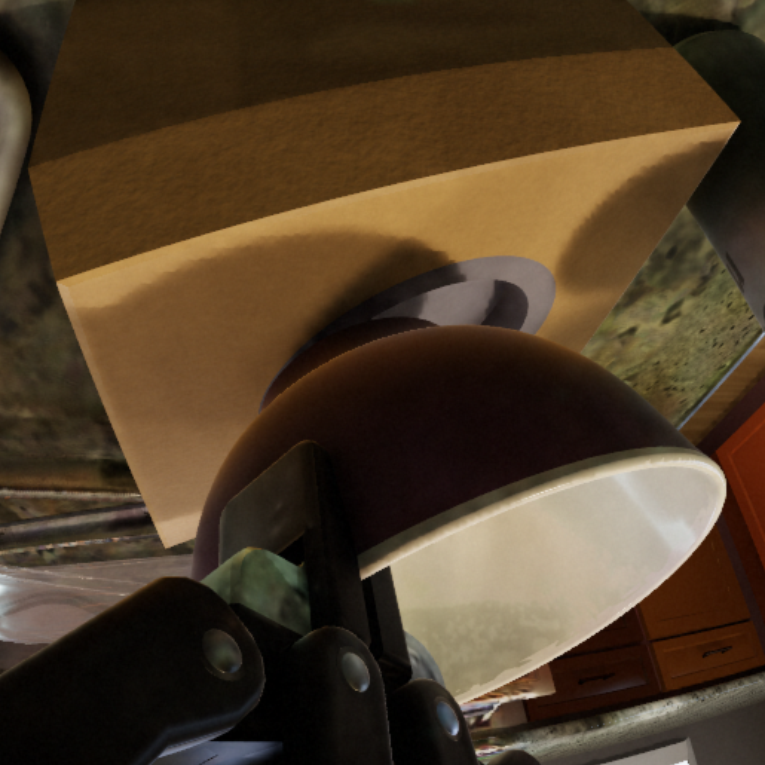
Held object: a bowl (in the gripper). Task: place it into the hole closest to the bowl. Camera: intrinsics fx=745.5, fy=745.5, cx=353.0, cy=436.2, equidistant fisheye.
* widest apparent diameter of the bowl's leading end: 216 px
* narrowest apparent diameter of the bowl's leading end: 126 px
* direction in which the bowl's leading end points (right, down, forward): [-0.35, -0.76, 0.54]
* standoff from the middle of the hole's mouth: 8.9 mm

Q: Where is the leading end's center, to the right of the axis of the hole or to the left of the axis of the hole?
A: left

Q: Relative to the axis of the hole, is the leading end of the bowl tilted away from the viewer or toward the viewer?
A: away

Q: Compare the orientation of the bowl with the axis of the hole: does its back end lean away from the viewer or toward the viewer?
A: toward
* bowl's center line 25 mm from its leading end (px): (403, 479)
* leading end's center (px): (363, 396)
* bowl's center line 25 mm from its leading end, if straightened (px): (408, 487)
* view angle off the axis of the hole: 68 degrees
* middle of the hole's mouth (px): (413, 363)

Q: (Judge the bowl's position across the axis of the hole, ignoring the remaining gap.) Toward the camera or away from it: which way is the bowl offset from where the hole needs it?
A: Toward

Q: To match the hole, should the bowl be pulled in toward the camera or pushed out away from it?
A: Pushed out
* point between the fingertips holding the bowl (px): (293, 492)
